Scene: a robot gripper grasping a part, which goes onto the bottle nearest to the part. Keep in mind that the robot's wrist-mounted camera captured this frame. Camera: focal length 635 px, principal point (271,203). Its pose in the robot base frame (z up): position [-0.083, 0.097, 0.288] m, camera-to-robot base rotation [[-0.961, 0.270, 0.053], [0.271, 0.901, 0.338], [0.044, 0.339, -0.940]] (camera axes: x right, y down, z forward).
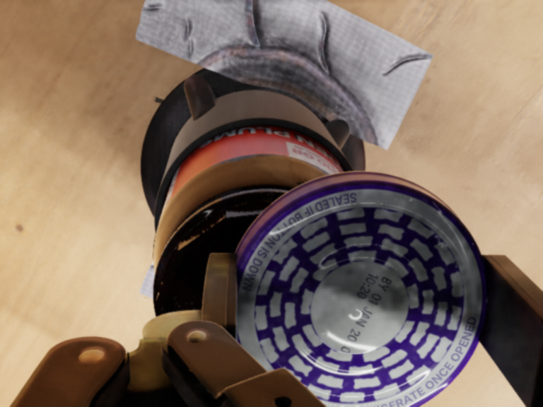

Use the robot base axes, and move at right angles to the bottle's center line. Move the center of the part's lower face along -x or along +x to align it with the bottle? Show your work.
Move right ≈ -23.7 mm, along [-1.00, 0.08, 0.00]
Move farther from the camera ≈ 3.6 mm, along [0.08, 1.00, 0.00]
x: -23.7 × -1.0 + 3.6 × 0.08 = 24.0 mm
Answer: +x

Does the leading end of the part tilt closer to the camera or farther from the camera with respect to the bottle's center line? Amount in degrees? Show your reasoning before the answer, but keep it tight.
Leading end at (354,296)
10 mm back along its center line: (361,312)
If it were straight, that would be at (360,315)
The difference has a component of 3.0 px closer to the camera
At about 3.53 px/mm, that's 3.0 / 3.53 = 0.8 mm
Its rear end leans asin(0.8 / 10) = 5° that way, so its leading end points farther from the camera
Answer: farther, 5 deg

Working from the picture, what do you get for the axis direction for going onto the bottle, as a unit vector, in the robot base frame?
[0.00, 0.00, -1.00]

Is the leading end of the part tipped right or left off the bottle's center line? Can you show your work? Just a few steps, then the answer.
Leading end at (354,296)
10 mm back along its center line: (361,312)
If it were straight, that would be at (360,315)
The difference has a component of 1.4 px right
At about 4.06 px/mm, that's 1.4 / 4.06 = 0.3 mm
Its rear end leans asin(0.3 / 10) = 2° that way, so its leading end points left
Answer: left

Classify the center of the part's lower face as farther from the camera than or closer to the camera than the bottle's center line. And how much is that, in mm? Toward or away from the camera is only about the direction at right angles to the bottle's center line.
closer, 3.6 mm

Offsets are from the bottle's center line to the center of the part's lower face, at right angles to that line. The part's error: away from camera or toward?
Toward the camera.

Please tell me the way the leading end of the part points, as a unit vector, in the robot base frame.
[0.04, 0.08, -1.00]

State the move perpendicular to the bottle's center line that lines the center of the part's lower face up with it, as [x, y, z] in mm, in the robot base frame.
[23.9, 1.8, 0.0]

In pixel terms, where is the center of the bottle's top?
(267,313)

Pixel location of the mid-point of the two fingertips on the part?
(350,279)

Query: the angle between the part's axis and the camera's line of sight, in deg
25 deg

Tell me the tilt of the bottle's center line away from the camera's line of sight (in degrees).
30 deg

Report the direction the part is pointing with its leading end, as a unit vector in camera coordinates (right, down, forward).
[-0.06, -0.25, 0.97]

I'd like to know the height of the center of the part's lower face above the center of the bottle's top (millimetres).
6.2 mm

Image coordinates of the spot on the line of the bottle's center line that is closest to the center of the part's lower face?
(268,325)

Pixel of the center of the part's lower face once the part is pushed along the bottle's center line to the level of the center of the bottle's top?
(350,285)
